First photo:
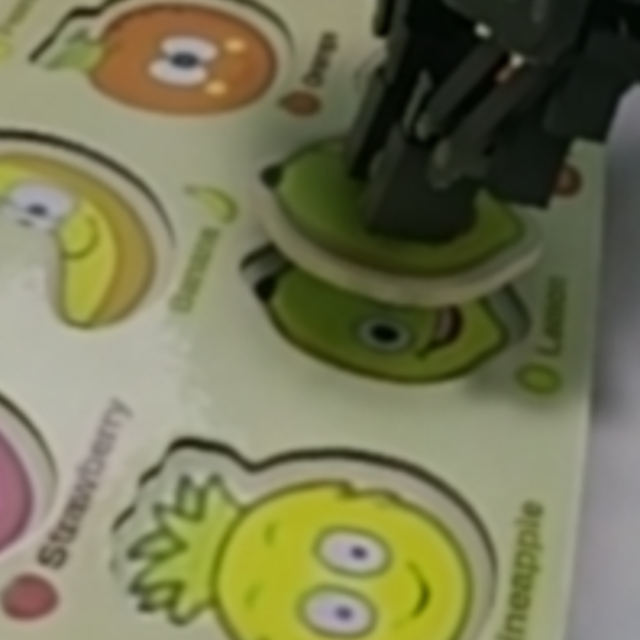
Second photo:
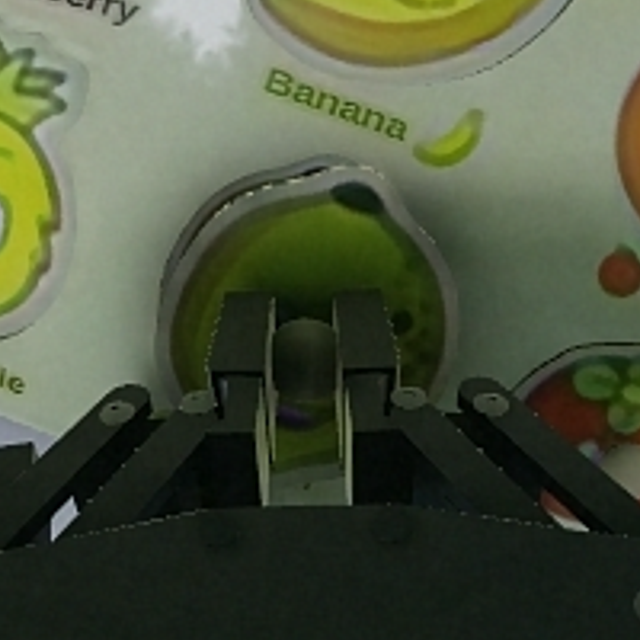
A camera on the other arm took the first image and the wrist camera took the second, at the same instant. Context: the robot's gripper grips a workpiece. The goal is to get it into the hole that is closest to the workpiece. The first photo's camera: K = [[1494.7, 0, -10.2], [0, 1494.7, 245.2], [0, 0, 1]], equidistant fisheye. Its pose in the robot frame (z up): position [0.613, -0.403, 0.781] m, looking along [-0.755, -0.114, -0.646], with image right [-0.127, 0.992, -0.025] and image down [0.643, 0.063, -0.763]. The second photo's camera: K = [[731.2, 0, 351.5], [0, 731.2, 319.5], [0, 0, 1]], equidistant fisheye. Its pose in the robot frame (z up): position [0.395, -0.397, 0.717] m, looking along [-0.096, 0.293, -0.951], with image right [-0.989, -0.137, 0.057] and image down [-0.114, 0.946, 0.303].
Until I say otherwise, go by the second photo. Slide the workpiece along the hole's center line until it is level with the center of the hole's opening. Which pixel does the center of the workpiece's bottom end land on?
(307, 306)
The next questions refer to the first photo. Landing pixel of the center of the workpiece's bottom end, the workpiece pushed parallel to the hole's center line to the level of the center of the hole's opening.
(381, 282)
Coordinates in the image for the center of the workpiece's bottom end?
(393, 218)
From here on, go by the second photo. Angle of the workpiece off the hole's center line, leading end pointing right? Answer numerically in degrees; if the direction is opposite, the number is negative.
0
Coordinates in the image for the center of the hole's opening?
(291, 309)
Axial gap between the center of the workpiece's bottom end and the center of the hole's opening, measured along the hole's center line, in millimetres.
16 mm
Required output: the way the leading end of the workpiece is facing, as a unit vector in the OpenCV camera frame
[-0.06, -0.33, 0.94]
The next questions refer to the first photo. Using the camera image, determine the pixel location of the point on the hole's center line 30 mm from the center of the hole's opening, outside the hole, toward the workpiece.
(410, 170)
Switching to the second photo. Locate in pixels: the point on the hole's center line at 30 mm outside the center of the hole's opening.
(287, 369)
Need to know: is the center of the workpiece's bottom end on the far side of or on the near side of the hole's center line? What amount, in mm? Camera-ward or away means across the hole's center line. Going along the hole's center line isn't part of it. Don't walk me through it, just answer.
near side, 1 mm
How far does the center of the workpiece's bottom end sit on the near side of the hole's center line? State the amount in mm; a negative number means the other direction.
1
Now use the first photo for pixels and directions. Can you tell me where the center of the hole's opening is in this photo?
(387, 291)
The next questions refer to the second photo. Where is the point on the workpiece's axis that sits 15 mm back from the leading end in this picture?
(307, 370)
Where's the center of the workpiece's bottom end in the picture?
(307, 335)
